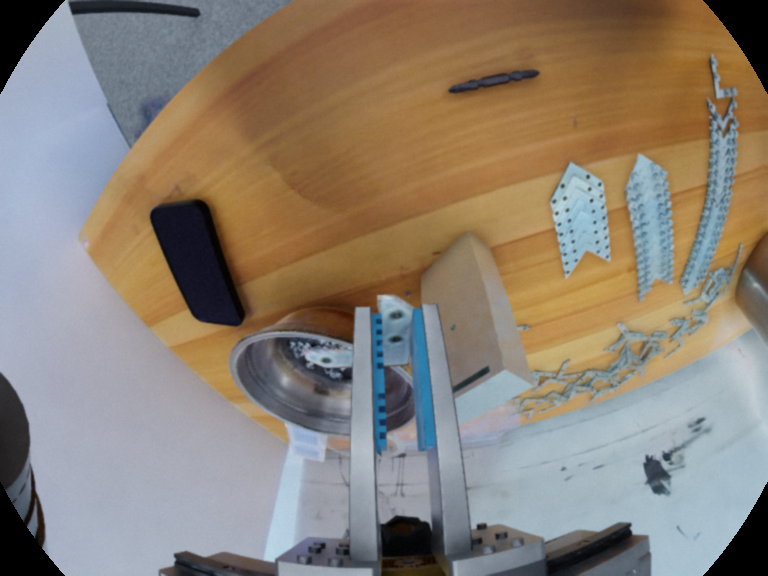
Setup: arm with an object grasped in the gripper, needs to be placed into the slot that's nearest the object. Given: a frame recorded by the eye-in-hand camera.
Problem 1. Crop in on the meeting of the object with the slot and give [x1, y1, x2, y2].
[340, 250, 580, 490]
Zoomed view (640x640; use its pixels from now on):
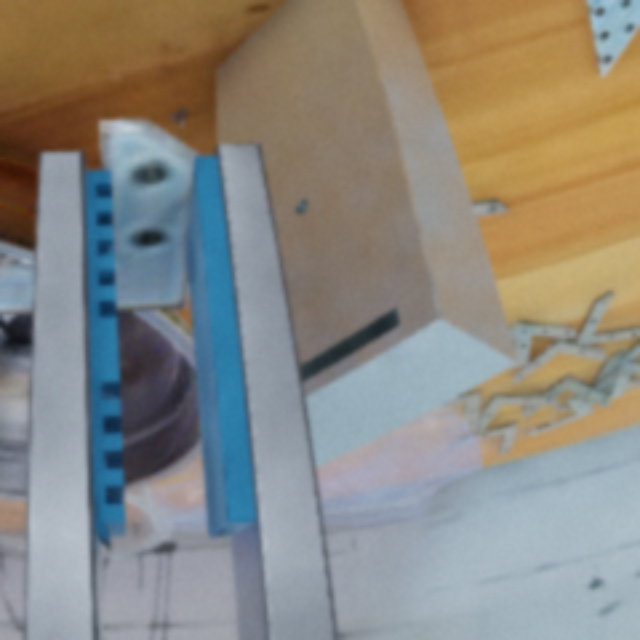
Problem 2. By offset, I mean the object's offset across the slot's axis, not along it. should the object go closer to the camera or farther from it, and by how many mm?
farther from the camera, 2 mm
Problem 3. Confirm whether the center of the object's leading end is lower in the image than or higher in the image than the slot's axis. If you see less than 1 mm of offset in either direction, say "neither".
neither
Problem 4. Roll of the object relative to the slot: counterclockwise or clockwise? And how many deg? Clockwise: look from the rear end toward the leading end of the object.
clockwise, 1°
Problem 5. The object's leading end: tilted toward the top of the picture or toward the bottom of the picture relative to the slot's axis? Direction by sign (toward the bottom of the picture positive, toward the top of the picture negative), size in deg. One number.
-1
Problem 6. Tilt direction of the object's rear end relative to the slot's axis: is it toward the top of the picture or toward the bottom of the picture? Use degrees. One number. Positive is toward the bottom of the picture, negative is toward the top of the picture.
+1
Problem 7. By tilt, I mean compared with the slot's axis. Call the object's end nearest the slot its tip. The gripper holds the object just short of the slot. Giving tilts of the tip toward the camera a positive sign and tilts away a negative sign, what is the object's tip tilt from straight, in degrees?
-13°
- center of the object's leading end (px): x=185, y=304
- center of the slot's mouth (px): x=317, y=364
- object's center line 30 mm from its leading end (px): x=49, y=238
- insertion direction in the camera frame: [0.81, 0.49, 0.31]
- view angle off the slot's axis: 50°
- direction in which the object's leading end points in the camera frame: [0.72, 0.47, 0.52]
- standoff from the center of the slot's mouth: 34 mm
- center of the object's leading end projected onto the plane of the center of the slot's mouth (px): x=323, y=369
